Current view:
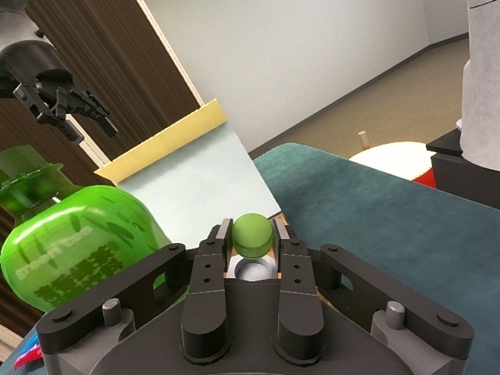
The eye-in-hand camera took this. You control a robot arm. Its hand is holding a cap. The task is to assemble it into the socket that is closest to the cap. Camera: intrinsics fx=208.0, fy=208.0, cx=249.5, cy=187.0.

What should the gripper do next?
Swing the cap's tail end 17.2° away from the viewer, pivoting on its leading end. Shift the cap 1.9 mm toward the viewer. Then guide it straight in.
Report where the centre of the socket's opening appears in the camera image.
[253, 270]
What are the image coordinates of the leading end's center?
[252, 240]
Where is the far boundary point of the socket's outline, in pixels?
[252, 255]
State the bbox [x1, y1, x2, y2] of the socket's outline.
[234, 256, 271, 287]
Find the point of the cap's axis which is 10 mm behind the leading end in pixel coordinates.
[252, 233]
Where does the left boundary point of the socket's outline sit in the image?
[234, 271]
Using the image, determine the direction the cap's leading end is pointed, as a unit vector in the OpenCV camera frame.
[0.02, 0.68, 0.73]
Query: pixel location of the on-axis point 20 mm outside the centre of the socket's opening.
[252, 253]
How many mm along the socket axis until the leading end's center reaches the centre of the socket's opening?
32.0 mm
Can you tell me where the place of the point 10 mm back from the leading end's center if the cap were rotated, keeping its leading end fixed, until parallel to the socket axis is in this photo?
[252, 230]
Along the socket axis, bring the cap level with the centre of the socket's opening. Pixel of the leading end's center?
[253, 268]
